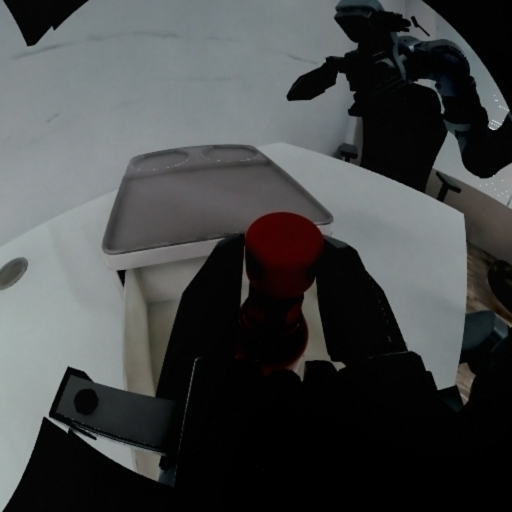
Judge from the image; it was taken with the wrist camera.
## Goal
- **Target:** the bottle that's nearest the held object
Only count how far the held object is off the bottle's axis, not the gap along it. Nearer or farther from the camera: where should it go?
nearer
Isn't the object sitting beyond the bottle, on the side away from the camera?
Yes
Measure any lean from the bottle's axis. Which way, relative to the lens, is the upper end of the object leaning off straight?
Toward the lens
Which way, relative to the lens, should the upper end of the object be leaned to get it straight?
Away from the lens
